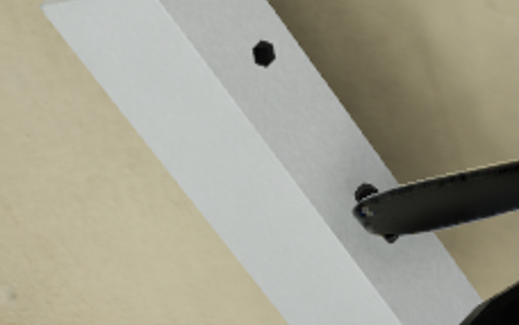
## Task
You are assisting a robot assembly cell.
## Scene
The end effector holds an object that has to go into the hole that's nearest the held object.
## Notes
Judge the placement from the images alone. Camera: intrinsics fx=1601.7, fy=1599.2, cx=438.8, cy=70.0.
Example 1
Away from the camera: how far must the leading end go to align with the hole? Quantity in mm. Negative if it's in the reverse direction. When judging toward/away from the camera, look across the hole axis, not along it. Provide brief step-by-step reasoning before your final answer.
Leading end at [358, 221], hole at [379, 211]
Gap along the axis ≈ 4.3 mm
Pushed straight in, it lands at [343, 220]
Its miss has a component of 35.7 px toward the camera
Scale that way ≈ 4.93 px/mm
Offset = 35.7 / 4.93 = 7.2 mm
Answer: 7.2
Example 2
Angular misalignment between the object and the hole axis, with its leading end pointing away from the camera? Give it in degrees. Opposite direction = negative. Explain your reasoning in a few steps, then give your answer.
If it were straight, the object would be seen about 35° from end-on
It's seen about 34° from end-on
Its rear end leans 35 - 34 = 1° toward the camera, so its leading end points away from the camera
Answer: 1
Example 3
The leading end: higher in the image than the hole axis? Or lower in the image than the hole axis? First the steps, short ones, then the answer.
Leading end at [358, 221], hole at [379, 211]
Gap along the axis ≈ 4.3 mm
Pushed straight in, it lands at [343, 220]
Its miss has a component of 10.4 px down in the image
Scale that way ≈ 6.05 px/mm
Offset = 10.4 / 6.05 = 1.7 mm
Answer: Lower
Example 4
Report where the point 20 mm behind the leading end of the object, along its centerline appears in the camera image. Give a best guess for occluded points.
[430, 203]
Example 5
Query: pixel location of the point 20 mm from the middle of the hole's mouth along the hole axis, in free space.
[454, 214]
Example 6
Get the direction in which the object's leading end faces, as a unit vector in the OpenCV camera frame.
[-0.59, 0.21, 0.78]
